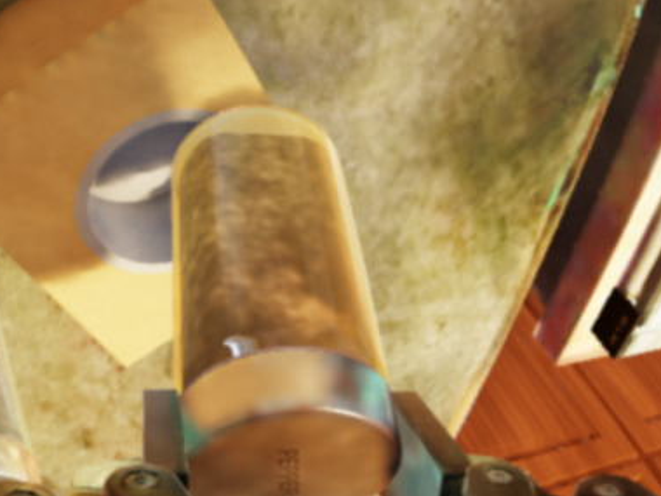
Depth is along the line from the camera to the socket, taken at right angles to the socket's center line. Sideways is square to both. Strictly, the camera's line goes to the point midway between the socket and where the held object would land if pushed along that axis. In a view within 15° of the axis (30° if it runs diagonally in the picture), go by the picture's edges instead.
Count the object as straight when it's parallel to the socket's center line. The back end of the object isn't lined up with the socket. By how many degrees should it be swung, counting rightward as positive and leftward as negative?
+18°
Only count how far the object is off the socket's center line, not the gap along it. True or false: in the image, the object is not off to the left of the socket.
True
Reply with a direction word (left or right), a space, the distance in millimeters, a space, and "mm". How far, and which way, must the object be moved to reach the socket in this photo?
left 22.7 mm
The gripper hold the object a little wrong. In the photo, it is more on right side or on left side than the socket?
Right side
